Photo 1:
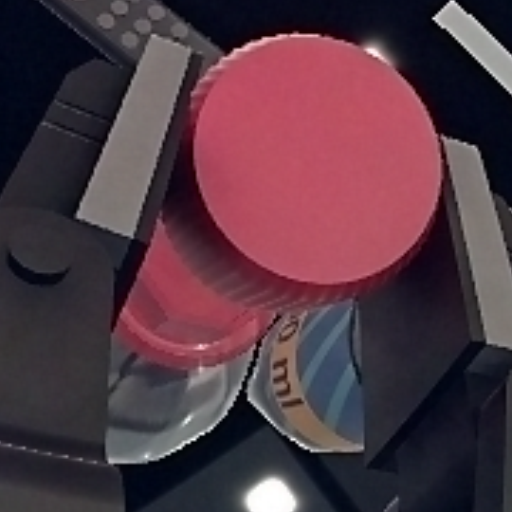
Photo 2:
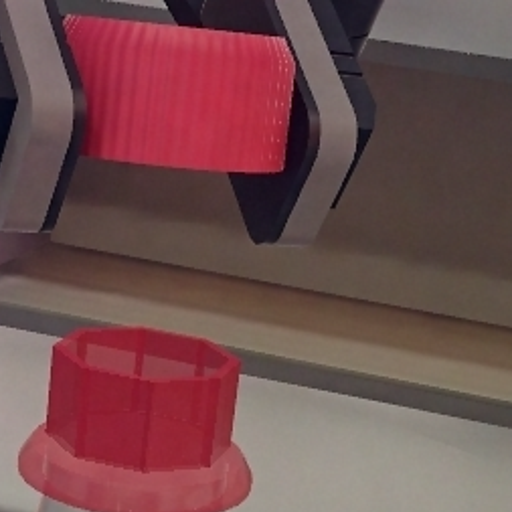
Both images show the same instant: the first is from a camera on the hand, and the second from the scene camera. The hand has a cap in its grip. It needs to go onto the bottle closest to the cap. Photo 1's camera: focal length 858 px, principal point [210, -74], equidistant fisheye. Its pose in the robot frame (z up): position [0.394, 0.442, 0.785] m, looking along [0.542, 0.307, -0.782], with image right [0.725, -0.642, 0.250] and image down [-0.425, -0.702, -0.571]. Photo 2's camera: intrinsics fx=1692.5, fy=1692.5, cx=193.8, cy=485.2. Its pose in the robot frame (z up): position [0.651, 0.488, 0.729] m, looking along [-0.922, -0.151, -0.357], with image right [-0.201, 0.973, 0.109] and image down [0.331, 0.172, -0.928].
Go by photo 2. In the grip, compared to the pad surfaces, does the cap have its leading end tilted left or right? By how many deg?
0 deg
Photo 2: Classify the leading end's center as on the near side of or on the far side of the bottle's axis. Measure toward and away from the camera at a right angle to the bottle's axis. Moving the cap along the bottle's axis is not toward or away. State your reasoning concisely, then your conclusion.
Photo 2: leading end at [163, 157], bottle at [147, 352]
Photo 1: leading end at [281, 190], bottle at [214, 250]
Let g be the gap along the axis, d the offset away from photo 2's camera, and s the offset to the right in photo 2
s ≈ -0.5 mm
In photo 2 it looks 24.7 mm out along the axis: 0.96 g + 0.29 d = 24.7
In photo 1 it looks 10.8 mm out along the axis: 0.35 g - 0.93 d - 0.13 s = 10.8
Solving: g = 26.2 mm, d = -1.7 mm
Answer: Near side
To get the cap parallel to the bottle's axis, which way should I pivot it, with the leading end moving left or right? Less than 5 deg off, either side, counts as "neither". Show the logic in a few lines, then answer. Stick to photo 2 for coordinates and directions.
Leading end at [163, 157]
10 mm back along its center line: [171, 76]
If it were straight, that would be at [171, 76]
The difference has a component of 0.5 px left
At about 8.04 px/mm, that's 0.5 / 8.04 = 0.1 mm
Its rear end leans asin(0.1 / 10) = 1° that way, so its leading end points right
Answer: neither
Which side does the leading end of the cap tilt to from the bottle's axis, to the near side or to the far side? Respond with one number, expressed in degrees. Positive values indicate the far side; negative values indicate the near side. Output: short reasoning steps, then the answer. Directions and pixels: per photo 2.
If it were straight, the cap would be seen about 80° from end-on
It's seen about 86° from end-on
Its rear end leans 86 - 80 = 6° to the far side, so its leading end points to the near side
Answer: -6
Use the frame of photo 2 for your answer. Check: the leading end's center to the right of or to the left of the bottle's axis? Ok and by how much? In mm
Left, 0.5 mm
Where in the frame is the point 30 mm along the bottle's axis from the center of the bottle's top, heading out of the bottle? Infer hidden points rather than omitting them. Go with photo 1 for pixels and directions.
[280, 187]
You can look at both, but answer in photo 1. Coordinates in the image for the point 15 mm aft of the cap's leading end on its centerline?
[319, 157]
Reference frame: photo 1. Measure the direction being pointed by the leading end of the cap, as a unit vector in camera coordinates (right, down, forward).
[-0.19, 0.50, 0.84]
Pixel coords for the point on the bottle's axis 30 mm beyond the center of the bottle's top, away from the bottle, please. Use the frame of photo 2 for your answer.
[171, 126]
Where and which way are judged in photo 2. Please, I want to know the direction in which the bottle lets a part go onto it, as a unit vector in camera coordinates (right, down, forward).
[-0.11, 0.93, 0.36]
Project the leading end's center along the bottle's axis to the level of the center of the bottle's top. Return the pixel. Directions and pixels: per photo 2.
[143, 355]
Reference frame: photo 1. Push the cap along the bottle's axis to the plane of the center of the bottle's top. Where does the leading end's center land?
[223, 244]
